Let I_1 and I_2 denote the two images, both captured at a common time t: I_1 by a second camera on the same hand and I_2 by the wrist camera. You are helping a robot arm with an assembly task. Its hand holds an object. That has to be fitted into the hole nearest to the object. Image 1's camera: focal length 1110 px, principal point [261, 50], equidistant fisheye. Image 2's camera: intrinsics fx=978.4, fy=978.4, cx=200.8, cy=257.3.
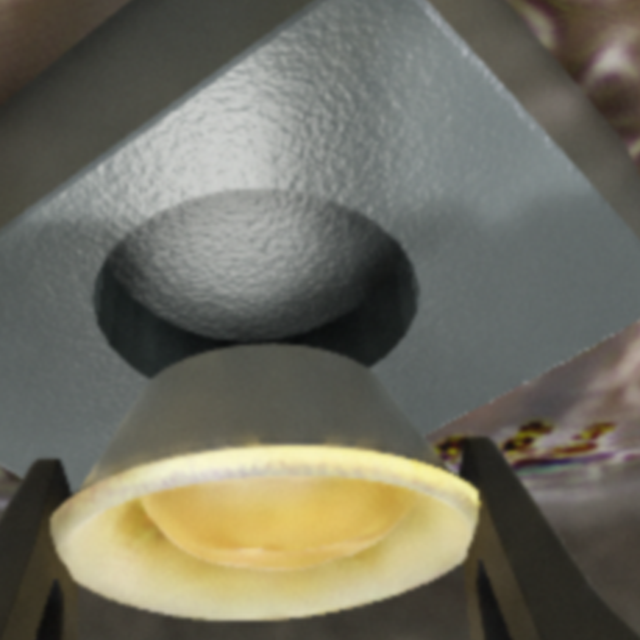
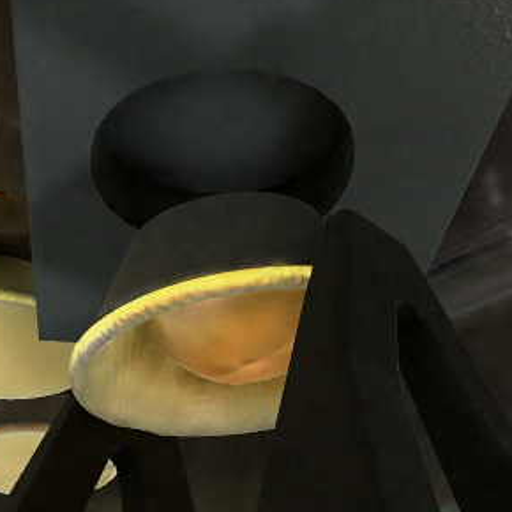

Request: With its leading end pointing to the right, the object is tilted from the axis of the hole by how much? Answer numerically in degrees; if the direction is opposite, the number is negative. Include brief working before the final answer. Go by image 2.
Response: Leading end at [226, 244]
20 mm back along its center line: [244, 356]
If it were straight, that would be at [229, 351]
The difference has a component of 15.9 px to the right
At about 6.64 px/mm, that's 15.9 / 6.64 = 2.4 mm
Its tail end leans asin(2.4 / 20) = 7° that way, so its leading end points to the left
Answer: -7
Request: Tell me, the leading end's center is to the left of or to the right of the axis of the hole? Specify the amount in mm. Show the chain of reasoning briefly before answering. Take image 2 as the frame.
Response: Leading end at [226, 244], hole at [224, 168]
Gap along the axis ≈ 17.0 mm
Pushed straight in, it lands at [225, 165]
Its miss has a component of 1.2 px to the right
Scale that way ≈ 5.8 px/mm
Offset = 1.2 / 5.8 = 0.2 mm
Answer: right, 0.2 mm
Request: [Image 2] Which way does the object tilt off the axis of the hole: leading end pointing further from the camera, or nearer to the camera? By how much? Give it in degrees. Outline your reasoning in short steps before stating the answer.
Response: If it were straight, the object would be seen about 53° from end-on
It's seen about 59° from end-on
Its tail end leans 59 - 53 = 6° further from the camera, so its leading end points nearer to the camera
Answer: nearer, 6°
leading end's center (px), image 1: [262, 401]
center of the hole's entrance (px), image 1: [256, 309]
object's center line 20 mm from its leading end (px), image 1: [267, 540]
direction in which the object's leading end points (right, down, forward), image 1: [-0.03, -0.69, 0.72]
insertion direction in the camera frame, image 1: [-0.02, -0.57, 0.82]
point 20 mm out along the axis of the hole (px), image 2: [226, 262]
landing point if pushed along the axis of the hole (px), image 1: [260, 307]
